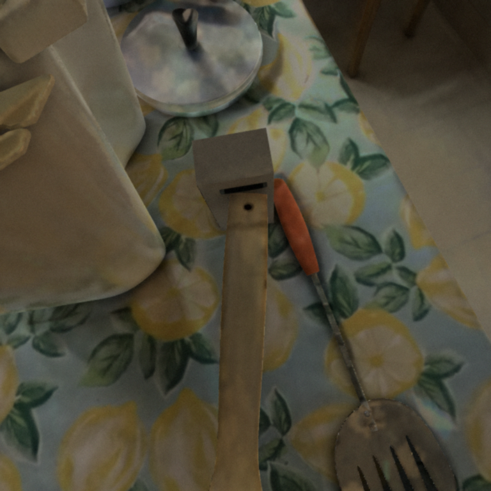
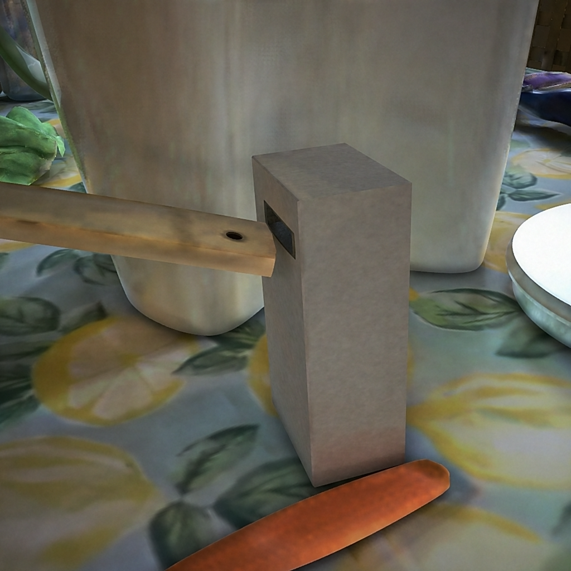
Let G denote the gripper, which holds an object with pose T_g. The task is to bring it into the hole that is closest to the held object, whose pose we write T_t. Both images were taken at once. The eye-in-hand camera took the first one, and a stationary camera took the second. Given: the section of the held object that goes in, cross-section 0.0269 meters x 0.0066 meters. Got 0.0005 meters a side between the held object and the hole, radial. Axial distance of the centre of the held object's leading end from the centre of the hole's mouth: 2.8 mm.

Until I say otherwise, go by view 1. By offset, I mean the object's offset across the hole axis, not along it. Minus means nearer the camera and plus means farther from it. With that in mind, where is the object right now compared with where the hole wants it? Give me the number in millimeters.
+5.5 mm
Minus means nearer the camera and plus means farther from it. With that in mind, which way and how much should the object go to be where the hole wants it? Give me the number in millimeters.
-5.5 mm
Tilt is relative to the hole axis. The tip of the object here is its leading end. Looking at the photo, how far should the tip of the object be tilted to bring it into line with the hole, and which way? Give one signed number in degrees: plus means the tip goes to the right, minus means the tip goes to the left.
-8°
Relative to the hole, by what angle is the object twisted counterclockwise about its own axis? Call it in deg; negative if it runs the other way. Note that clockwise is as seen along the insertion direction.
-5
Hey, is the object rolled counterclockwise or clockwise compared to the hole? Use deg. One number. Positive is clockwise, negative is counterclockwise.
5
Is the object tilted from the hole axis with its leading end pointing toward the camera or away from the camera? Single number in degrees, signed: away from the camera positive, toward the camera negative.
16
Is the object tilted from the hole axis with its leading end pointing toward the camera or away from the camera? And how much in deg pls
16° away
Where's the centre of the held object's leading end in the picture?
(248, 195)
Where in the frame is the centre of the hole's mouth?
(243, 188)
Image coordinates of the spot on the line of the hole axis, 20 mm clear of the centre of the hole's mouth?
(247, 215)
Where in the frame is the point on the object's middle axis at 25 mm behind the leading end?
(247, 224)
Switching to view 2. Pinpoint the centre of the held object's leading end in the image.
(273, 250)
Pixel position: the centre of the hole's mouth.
(278, 229)
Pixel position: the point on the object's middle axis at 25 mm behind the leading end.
(191, 237)
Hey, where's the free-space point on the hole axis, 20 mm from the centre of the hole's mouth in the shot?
(214, 239)
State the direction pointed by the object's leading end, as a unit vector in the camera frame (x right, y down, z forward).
[0.96, 0.14, 0.23]
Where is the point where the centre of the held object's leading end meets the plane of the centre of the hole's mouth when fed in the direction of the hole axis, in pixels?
(282, 248)
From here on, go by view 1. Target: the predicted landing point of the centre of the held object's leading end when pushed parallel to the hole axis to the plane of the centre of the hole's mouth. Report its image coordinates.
(247, 191)
